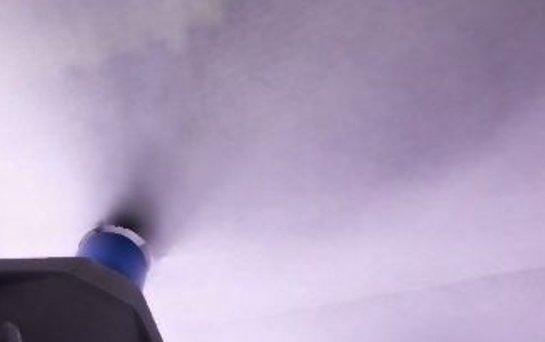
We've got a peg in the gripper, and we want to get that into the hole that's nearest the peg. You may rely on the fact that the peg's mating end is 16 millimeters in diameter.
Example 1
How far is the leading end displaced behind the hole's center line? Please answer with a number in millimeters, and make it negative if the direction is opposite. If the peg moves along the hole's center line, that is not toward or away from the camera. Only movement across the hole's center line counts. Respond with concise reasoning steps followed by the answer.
Leading end at (110, 265), hole at (114, 256)
Gap along the axis ≈ 5.3 mm
Pushed straight in, it lands at (114, 249)
Its miss has a component of 6.5 px toward the viewer
Scale that way ≈ 3.35 px/mm
Offset = 6.5 / 3.35 = 1.9 mm
=> -1.9

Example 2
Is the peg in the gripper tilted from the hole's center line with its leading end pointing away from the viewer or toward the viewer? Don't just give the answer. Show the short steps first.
Leading end at (110, 265)
10 mm back along its center line: (102, 287)
If it were straight, that would be at (102, 298)
The difference has a component of 9.8 px toward the viewer
At about 3.62 px/mm, that's 9.8 / 3.62 = 2.7 mm
Its tail end leans asin(2.7 / 10) = 16° that way, so its leading end points away from the viewer
=> away
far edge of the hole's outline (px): (107, 283)
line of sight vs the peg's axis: 27°
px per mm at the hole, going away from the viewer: 3.3
